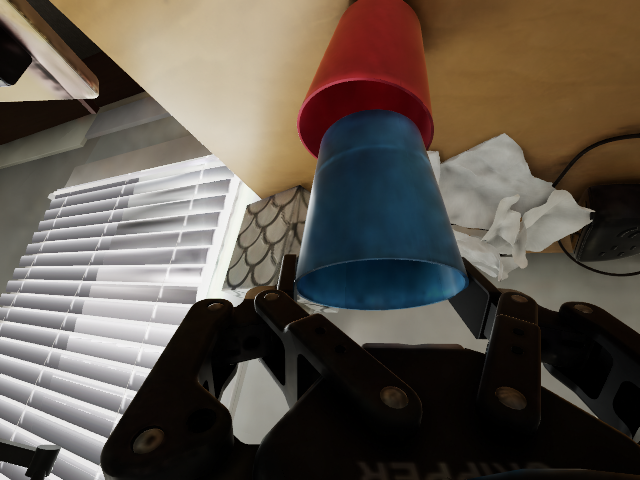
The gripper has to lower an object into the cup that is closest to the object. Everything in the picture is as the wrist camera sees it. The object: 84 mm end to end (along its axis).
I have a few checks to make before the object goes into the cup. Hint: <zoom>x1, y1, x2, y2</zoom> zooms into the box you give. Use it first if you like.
<zoom>210, 0, 580, 370</zoom>
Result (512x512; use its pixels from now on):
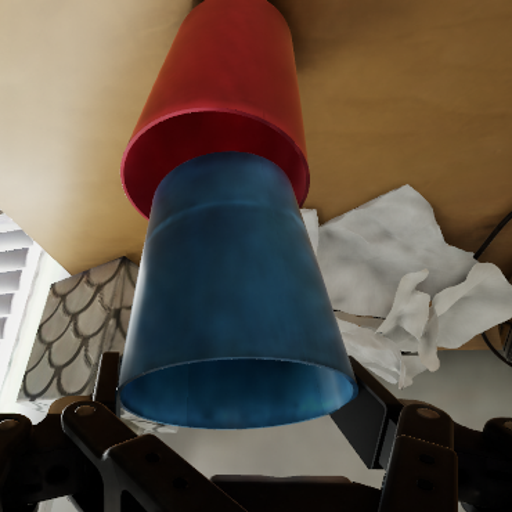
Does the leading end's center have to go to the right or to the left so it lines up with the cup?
left
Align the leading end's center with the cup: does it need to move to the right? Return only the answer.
no
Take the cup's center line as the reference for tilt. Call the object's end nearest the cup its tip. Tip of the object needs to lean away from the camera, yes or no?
No
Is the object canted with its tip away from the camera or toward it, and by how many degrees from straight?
Tip away from the camera, 1.9°
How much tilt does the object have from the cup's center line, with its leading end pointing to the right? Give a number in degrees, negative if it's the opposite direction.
-8.4
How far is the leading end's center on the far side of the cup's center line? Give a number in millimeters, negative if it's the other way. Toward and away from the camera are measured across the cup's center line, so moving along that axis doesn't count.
2.4
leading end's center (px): (221, 205)
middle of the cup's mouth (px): (211, 188)
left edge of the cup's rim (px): (123, 178)
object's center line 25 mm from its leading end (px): (224, 255)
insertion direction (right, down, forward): [0.17, -0.90, 0.40]
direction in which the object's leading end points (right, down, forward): [0.02, -0.90, 0.44]
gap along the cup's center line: 6.2 mm
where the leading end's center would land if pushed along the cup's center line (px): (222, 193)
